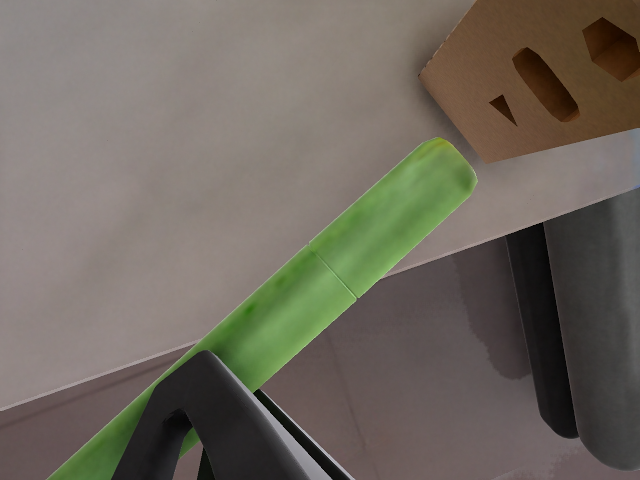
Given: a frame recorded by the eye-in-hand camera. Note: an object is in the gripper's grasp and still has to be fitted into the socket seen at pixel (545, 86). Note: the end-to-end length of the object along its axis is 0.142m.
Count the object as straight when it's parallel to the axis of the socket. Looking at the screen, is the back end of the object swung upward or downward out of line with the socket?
downward
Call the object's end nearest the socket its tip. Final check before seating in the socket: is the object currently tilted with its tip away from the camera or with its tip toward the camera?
It is tilted with its tip 3° away from the camera.
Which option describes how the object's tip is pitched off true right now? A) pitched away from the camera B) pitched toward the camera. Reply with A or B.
A
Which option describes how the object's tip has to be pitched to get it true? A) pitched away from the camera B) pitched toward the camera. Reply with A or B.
B
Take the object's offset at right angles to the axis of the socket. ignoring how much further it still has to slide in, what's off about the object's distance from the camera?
it's too far
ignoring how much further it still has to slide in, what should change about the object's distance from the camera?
make it closer
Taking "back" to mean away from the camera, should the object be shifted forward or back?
forward
